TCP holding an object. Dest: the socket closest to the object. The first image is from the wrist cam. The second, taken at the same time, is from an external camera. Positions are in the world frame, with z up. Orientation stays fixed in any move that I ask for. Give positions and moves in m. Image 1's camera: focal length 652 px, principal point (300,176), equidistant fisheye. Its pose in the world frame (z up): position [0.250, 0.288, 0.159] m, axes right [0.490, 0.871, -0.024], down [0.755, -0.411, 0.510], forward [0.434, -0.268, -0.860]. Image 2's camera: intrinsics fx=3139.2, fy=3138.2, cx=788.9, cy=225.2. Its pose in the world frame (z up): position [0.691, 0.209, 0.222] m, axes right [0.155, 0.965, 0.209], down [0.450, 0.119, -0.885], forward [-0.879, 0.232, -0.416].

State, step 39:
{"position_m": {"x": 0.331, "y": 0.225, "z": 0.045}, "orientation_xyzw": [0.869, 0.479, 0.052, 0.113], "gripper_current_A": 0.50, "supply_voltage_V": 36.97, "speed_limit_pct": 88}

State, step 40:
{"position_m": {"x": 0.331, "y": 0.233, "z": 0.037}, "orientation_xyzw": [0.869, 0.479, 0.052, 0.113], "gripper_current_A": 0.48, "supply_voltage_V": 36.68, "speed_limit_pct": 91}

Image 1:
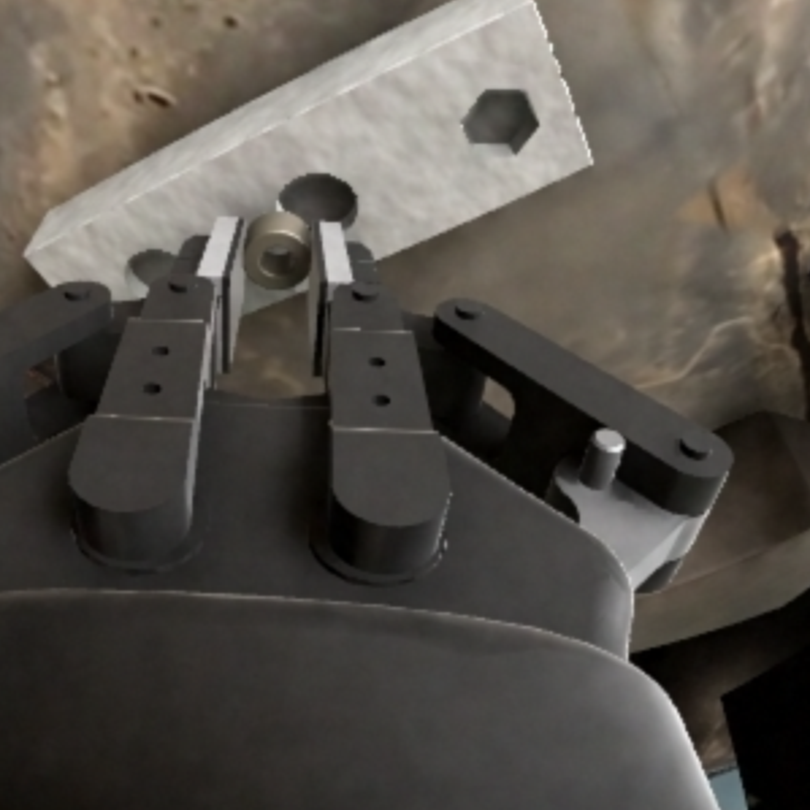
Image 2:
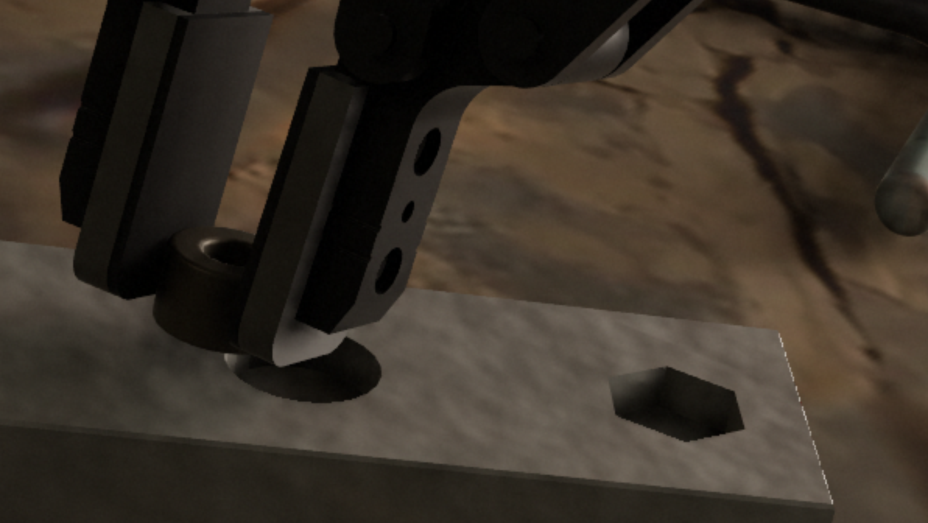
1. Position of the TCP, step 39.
{"x": 0.331, "y": 0.225, "z": 0.045}
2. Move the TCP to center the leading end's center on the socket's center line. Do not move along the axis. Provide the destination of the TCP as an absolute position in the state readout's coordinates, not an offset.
{"x": 0.330, "y": 0.245, "z": 0.037}
